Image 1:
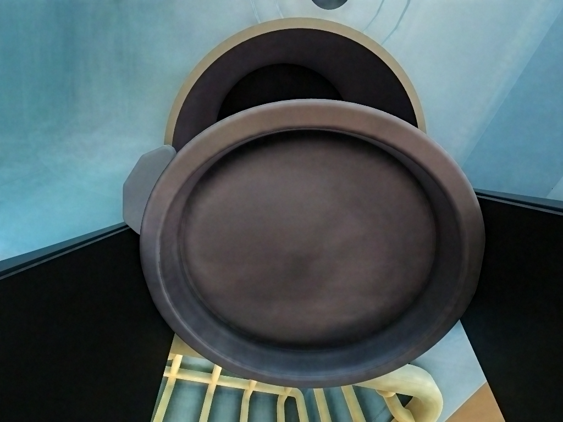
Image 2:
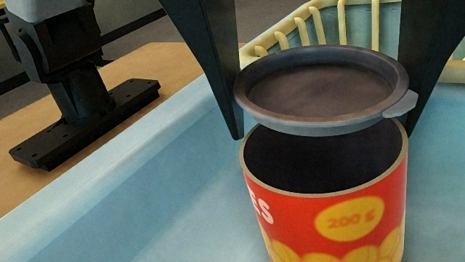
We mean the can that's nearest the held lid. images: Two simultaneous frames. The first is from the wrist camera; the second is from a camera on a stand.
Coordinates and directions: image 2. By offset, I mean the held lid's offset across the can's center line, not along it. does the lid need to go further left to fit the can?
yes
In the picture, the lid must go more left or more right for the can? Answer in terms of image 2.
More left
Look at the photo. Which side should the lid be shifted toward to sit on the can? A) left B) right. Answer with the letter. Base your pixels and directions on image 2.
A
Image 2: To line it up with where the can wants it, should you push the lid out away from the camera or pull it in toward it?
Pull in
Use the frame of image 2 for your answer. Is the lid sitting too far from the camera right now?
Yes
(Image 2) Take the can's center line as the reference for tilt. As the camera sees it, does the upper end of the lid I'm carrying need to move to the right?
No
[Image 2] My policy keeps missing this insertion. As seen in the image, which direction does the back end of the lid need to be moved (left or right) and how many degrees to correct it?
Left, 5.3 degrees
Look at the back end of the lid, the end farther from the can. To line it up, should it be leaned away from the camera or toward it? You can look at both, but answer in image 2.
Away
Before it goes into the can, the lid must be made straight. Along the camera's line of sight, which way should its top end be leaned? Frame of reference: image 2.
Away from the camera
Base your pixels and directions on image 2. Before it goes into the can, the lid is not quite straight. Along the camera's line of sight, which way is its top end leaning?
Toward the camera
